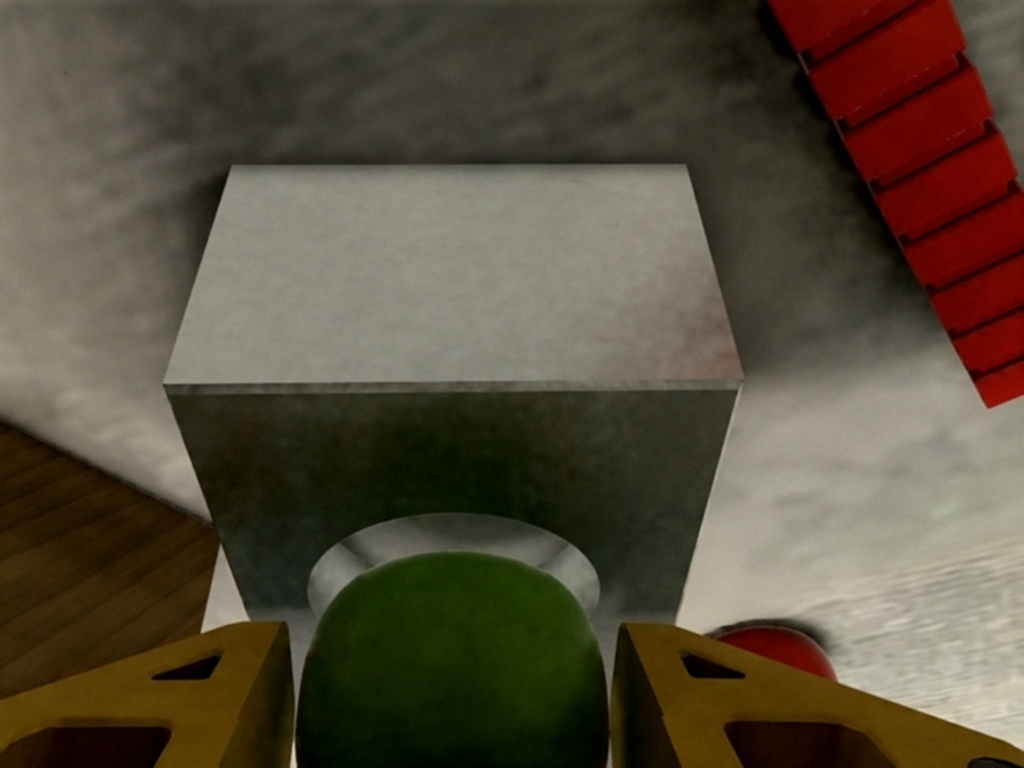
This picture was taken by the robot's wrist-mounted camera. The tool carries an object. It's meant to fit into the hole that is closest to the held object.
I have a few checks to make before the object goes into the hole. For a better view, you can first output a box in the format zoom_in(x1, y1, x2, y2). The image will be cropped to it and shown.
zoom_in(180, 258, 690, 768)
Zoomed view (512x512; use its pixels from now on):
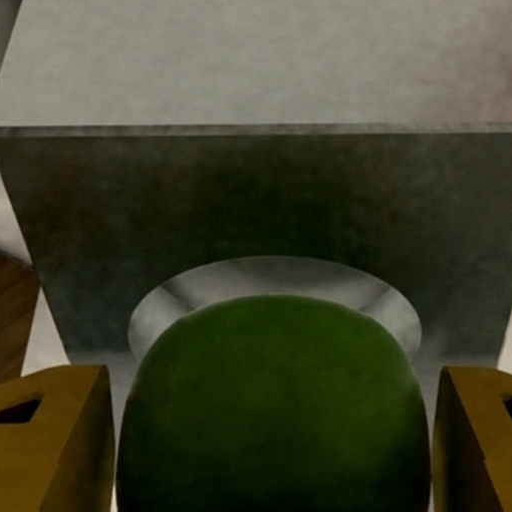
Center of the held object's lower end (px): (277, 355)
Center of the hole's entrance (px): (275, 341)
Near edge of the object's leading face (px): (278, 285)
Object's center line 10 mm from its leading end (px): (275, 452)
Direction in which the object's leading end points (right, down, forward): [-0.02, -0.74, 0.67]
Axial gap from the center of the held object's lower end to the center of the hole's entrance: 4.8 mm
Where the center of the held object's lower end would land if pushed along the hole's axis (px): (278, 314)
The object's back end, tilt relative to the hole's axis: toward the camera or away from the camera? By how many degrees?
Away, 1 deg
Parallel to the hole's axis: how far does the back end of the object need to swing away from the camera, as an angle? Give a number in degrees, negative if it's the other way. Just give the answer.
-1
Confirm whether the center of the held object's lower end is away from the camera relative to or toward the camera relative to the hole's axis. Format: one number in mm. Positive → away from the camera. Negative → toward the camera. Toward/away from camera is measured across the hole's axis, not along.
-5.4
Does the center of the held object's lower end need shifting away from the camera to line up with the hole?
Yes
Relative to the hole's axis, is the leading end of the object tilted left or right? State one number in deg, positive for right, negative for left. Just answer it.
0
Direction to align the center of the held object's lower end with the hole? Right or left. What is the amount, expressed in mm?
Left, 0.2 mm
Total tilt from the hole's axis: 1 deg
